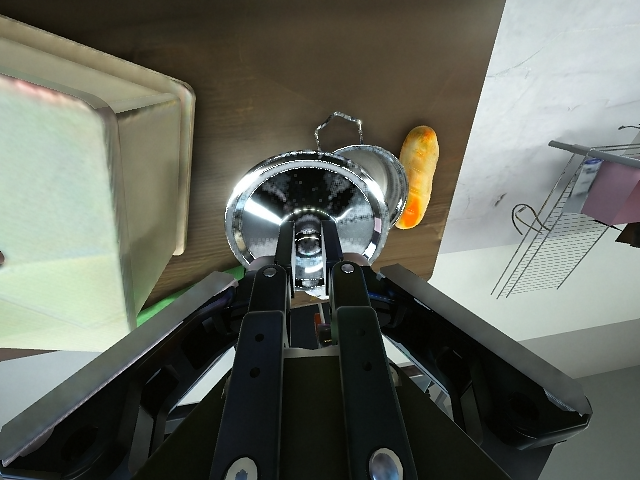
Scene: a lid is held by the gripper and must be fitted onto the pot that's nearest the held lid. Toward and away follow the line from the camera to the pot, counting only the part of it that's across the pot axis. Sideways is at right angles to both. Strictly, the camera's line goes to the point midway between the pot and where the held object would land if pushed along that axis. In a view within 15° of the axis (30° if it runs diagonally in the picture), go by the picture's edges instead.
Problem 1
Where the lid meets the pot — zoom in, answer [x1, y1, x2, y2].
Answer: [50, 0, 420, 370]
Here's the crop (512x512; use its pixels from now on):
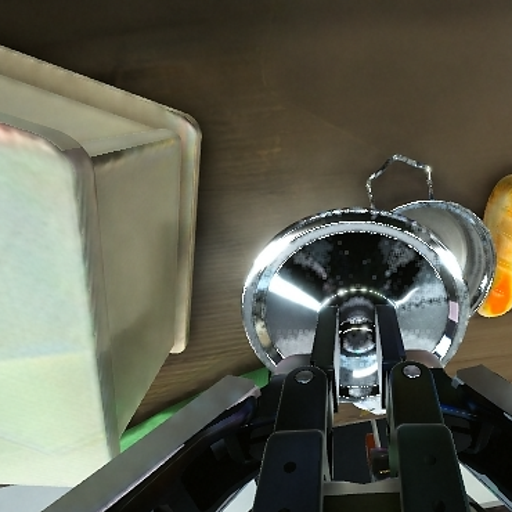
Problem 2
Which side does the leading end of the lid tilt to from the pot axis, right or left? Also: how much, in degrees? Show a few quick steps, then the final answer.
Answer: Leading end at (357, 321)
10 mm back along its center line: (358, 334)
If it were straight, that would be at (360, 334)
The difference has a component of 2.0 px left
At about 2.35 px/mm, that's 2.0 / 2.35 = 0.9 mm
Its rear end leans asin(0.9 / 10) = 5° that way, so its leading end points right
Answer: right, 5°
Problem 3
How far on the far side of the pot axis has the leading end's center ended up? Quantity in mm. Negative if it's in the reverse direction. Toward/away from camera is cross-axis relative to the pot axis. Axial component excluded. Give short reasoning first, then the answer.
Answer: Leading end at (357, 321), pot at (421, 281)
Gap along the axis ≈ 60.6 mm
Pushed straight on, it lands at (346, 266)
Its miss has a component of 44.5 px towards the camera
Scale that way ≈ 1.45 px/mm
Offset = 44.5 / 1.45 = 30.7 mm
Answer: -30.7
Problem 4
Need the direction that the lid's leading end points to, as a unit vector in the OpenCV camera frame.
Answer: [-0.06, -0.57, 0.82]
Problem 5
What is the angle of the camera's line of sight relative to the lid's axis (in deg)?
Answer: 33°
